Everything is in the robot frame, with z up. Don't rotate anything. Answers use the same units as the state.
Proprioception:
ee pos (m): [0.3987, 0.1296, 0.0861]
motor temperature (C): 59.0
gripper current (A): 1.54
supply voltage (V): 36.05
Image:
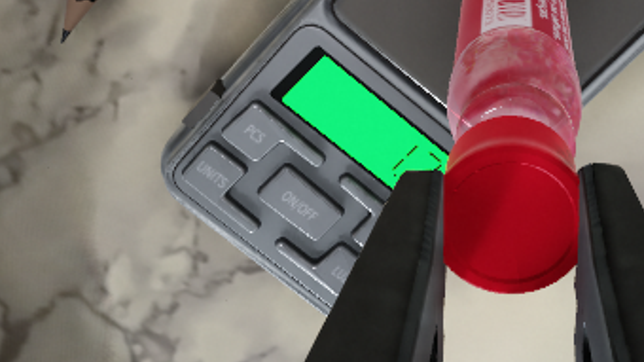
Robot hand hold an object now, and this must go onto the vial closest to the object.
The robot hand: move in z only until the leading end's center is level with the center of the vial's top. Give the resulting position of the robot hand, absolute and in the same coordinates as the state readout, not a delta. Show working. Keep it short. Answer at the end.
Now at [0.3987, 0.1296, 0.0861]
Move by [0.0000, 0.0000, -0.0039]
x: 0.3987 + 0.0000 = 0.3987
y: 0.1296 + 0.0000 = 0.1296
z: 0.0861 - 0.0039 = 0.0822
Final answer: [0.3987, 0.1296, 0.0822]
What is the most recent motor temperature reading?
59.0 C
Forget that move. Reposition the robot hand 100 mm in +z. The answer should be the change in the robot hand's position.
[0.0000, 0.0000, 0.1000]
